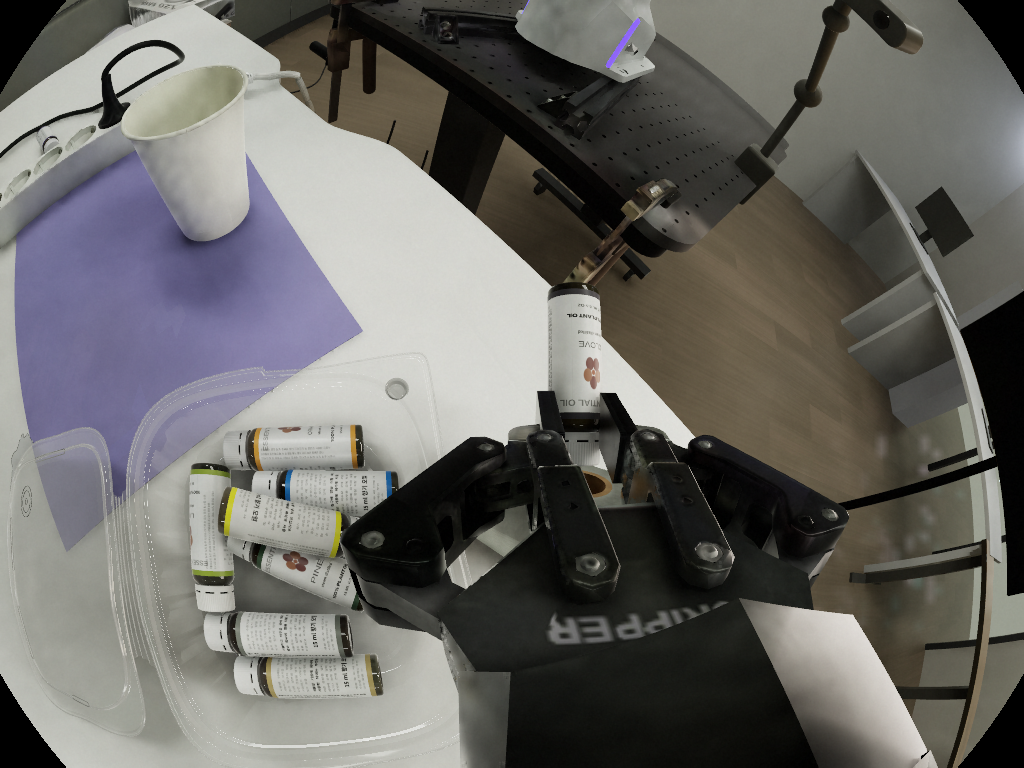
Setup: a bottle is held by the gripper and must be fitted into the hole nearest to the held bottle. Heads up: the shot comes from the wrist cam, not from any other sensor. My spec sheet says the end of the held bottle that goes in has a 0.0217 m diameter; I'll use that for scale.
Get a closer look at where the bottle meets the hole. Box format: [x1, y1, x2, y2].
[420, 260, 700, 540]
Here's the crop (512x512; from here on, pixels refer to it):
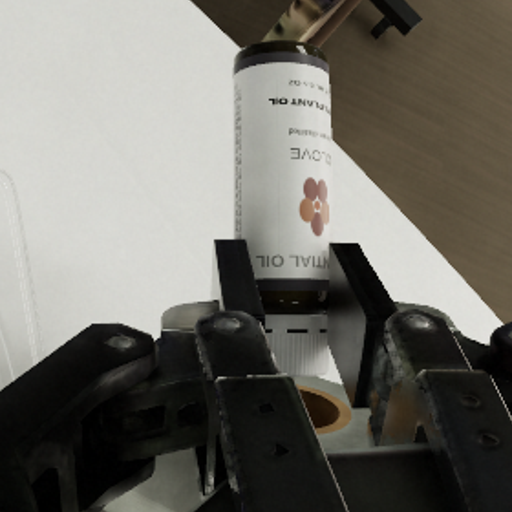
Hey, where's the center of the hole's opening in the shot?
(290, 406)
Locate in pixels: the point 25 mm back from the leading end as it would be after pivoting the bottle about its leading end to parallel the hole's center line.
(297, 271)
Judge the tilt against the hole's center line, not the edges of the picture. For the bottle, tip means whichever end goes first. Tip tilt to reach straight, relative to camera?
18° away from the camera.
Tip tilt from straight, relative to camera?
18° toward the camera.
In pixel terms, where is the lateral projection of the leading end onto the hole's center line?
(296, 369)
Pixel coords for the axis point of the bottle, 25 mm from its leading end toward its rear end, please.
(283, 268)
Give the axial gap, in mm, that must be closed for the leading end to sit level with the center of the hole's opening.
10.1 mm
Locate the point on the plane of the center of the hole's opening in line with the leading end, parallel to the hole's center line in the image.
(277, 413)
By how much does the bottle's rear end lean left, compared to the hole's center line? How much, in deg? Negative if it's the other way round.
8
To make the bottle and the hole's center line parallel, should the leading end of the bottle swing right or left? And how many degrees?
8 degrees left
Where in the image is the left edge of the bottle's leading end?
(237, 374)
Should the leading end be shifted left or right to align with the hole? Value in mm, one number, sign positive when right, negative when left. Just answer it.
3.0
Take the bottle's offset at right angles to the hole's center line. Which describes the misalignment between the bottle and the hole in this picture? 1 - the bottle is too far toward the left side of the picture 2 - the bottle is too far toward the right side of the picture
1
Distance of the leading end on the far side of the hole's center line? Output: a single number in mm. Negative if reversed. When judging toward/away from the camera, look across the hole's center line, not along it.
-4.9
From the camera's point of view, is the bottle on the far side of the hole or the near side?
The near side
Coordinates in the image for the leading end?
(282, 374)
